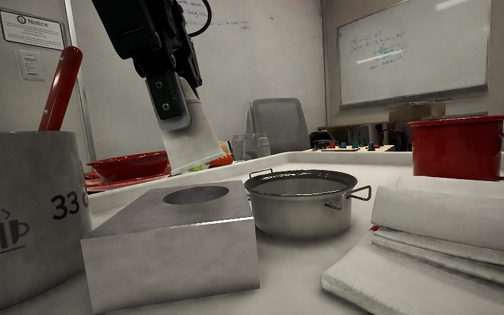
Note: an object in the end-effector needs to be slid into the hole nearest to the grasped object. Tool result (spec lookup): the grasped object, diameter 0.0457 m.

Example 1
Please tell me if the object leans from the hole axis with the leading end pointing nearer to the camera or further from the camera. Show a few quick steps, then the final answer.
If it were straight, the object would be seen about 83° from end-on
It's seen about 90° from end-on
Its rear end leans 90 - 83 = 7° further from the camera, so its leading end points nearer to the camera
=> Nearer
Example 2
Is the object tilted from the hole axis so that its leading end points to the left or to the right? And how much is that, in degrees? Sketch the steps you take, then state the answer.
Leading end at [200, 165]
20 mm back along its center line: [191, 142]
If it were straight, that would be at [197, 140]
The difference has a component of 6.3 px to the left
At about 1.29 px/mm, that's 6.3 / 1.29 = 4.9 mm
Its rear end leans asin(4.9 / 20) = 14° that way, so its leading end points to the right
=> 14 degrees right
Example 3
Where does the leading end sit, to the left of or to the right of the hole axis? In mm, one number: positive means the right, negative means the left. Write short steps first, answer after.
Leading end at [200, 165], hole at [197, 193]
Gap along the axis ≈ 20.7 mm
Pushed straight in, it lands at [202, 190]
Its miss has a component of 6.0 px to the right
Scale that way ≈ 1.29 px/mm
Offset = 6.0 / 1.29 = 4.7 mm
=> 4.7
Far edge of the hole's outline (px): [196, 186]
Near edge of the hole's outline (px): [197, 203]
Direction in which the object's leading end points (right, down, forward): [0.35, 0.94, 0.05]
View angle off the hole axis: 76 degrees
